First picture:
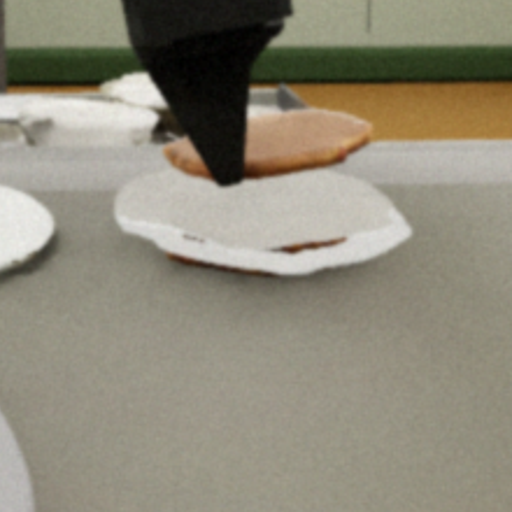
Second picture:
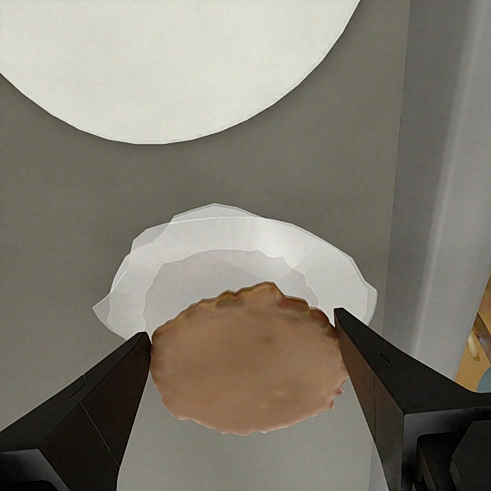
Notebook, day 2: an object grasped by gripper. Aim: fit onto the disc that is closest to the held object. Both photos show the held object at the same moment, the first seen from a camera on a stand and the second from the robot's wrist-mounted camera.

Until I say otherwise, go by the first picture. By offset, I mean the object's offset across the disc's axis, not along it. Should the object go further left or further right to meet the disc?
left

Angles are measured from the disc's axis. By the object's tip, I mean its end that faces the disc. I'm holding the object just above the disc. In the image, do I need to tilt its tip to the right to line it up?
No

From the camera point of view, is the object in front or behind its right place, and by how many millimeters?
Behind, 6 mm
